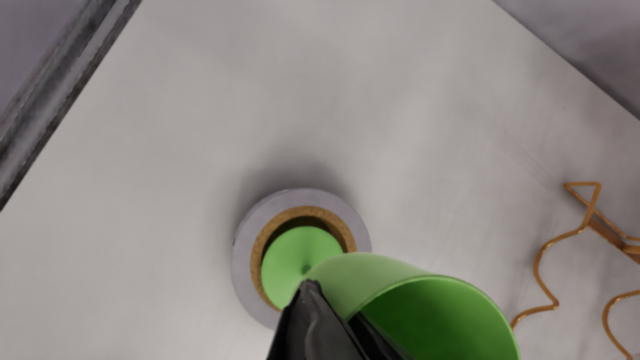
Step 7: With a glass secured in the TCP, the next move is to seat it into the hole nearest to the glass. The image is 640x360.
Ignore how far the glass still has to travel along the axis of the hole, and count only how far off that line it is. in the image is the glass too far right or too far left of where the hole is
too far left
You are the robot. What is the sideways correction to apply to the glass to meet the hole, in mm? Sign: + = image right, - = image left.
+2.3 mm
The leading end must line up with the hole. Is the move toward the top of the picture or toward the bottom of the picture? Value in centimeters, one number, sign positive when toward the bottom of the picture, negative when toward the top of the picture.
-0.68
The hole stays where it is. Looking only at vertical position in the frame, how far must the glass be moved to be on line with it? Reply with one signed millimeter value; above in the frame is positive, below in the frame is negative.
+6.8 mm
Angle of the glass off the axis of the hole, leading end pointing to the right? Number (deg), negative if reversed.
-1
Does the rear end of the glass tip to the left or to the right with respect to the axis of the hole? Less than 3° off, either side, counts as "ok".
ok
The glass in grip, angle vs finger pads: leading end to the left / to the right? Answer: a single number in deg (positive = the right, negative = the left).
-2
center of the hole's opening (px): (306, 260)
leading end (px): (304, 269)
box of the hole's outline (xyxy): [260, 215, 348, 306]
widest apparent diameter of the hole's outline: 93 px
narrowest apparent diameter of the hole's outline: 85 px
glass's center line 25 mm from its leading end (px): (312, 277)
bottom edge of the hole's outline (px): (306, 306)
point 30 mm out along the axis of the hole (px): (314, 269)
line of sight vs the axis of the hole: 18°
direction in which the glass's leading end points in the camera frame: [-0.29, 0.04, 0.96]
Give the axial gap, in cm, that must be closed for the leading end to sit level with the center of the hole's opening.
Hard to tell from this far: probably 0.00 to 0.80 cm. A closer look would help.
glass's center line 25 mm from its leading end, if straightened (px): (311, 277)
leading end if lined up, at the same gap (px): (307, 261)
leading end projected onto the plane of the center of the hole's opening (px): (303, 268)
